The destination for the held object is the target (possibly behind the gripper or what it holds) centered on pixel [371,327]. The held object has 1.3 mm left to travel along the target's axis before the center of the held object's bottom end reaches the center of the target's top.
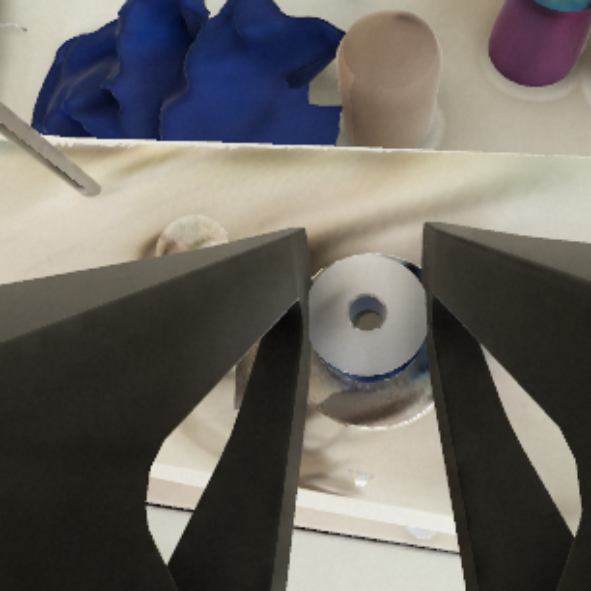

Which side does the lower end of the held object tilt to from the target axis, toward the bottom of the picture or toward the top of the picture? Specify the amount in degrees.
4° down
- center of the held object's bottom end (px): (367, 325)
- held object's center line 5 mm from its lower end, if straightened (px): (367, 320)
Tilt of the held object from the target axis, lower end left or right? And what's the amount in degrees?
0°
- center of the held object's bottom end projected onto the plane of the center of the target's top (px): (368, 326)
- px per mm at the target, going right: 5.4
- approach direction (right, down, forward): [0.04, 0.23, 0.97]
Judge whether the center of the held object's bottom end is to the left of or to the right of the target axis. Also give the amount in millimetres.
0.7 mm left
